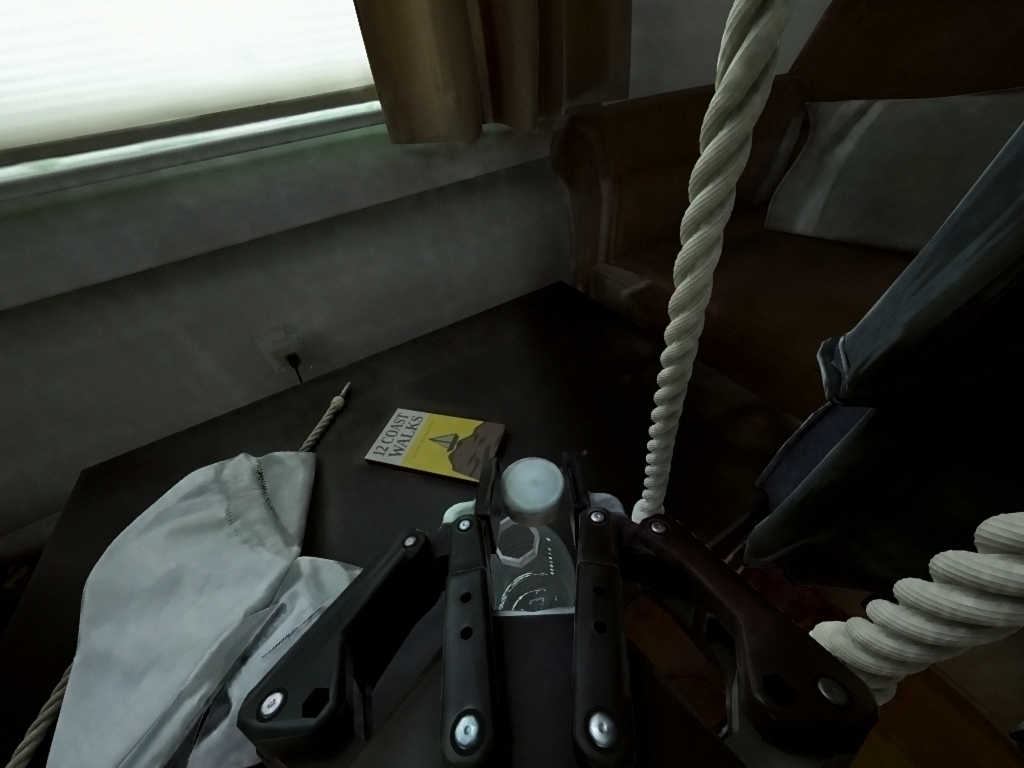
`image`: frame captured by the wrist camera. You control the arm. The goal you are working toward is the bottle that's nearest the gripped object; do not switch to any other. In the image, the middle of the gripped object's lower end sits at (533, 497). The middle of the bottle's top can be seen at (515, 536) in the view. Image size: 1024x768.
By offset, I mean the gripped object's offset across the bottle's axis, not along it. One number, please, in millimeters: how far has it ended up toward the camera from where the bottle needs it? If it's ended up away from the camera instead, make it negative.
-4 mm
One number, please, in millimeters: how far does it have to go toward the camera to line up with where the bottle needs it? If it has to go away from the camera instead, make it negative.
+4 mm
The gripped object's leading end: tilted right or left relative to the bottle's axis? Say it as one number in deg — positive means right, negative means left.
0
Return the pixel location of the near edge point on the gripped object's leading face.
(540, 527)
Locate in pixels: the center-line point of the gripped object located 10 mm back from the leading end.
(531, 484)
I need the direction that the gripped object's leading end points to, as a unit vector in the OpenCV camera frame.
[0.13, 0.77, 0.63]
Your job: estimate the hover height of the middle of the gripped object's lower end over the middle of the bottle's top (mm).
28
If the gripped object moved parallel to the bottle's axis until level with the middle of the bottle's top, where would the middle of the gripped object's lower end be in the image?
(537, 523)
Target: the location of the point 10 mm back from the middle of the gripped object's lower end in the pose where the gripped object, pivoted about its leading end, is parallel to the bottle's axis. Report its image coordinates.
(531, 486)
